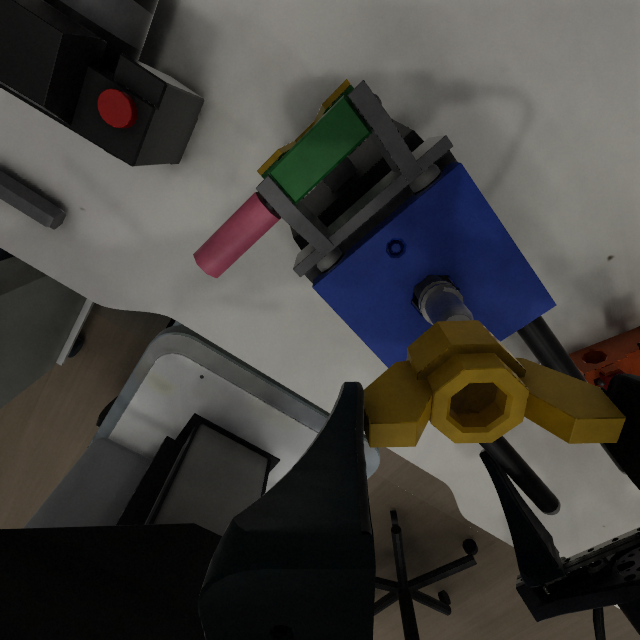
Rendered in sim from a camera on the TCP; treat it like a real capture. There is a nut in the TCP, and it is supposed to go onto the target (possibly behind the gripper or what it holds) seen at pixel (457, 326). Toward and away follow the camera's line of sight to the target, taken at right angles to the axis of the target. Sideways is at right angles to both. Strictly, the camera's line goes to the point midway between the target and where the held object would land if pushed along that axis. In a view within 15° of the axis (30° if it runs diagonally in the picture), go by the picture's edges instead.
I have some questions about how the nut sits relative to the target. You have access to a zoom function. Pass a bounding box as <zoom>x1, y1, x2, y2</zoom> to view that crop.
<zoom>380, 290, 560, 470</zoom>
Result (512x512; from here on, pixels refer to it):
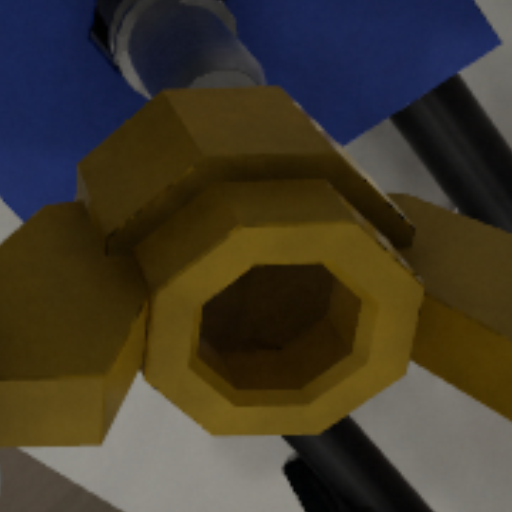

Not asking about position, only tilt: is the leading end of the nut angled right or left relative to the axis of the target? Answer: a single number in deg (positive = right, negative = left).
0.2

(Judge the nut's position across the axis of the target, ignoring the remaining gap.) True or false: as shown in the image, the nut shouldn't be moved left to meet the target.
True

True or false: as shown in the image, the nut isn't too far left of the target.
False
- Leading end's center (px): (205, 204)
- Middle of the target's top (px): (220, 105)
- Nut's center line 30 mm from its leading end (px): (292, 354)
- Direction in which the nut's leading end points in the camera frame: [0.03, -0.41, 0.91]
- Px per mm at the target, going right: 7.1
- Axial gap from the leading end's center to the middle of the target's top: 22.6 mm
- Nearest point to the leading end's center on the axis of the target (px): (277, 181)
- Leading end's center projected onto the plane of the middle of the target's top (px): (159, 125)
